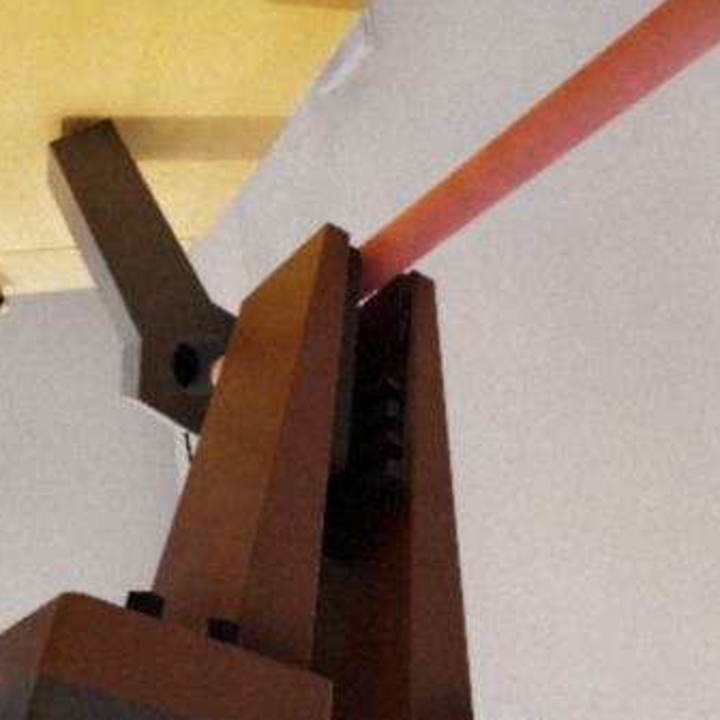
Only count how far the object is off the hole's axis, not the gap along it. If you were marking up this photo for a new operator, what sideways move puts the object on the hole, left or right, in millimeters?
Left, 3.4 mm
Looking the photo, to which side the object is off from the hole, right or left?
Right
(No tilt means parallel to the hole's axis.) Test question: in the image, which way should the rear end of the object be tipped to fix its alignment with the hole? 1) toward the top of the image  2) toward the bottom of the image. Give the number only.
2
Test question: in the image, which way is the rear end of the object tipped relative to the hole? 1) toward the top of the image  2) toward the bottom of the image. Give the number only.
1
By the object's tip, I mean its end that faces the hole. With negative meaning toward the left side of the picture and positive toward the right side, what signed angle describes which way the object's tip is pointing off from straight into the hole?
-16.4°
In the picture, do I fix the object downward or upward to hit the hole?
Fix it upward in the picture.
